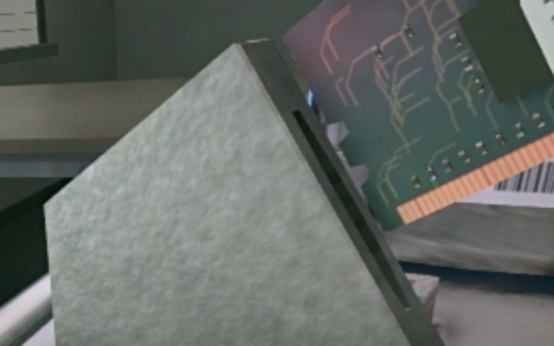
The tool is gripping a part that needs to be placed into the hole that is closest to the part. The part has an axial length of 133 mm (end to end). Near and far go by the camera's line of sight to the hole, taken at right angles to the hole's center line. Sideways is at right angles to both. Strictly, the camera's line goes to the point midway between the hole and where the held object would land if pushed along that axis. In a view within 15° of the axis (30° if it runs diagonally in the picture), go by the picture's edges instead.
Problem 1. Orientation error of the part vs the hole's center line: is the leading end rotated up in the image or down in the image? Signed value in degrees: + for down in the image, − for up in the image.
-2
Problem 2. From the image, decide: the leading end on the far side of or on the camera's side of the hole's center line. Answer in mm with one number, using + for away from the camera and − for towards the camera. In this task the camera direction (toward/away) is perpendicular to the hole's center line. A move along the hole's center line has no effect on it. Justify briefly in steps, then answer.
Leading end at (335,135), hole at (353,210)
Gap along the axis ≈ 3.0 mm
Pushed straight in, it lands at (316,147)
Its miss has a component of 1.0 px towards the camera
Scale that way ≈ 2.56 px/mm
Offset = 1.0 / 2.56 = 0.4 mm
Final answer: -0.4
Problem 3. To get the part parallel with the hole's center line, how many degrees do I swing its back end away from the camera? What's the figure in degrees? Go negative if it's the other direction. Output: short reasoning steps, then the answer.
If it were straight, the part would be seen about 73° from end-on
It's seen about 64° from end-on
Its back end leans 73 - 64 = 9° towards the camera, so its leading end points away from the camera
Final answer: 9
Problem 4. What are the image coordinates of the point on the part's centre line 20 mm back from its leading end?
(486,43)
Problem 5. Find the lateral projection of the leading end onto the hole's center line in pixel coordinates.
(372,199)
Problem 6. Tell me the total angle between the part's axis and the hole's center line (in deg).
9°
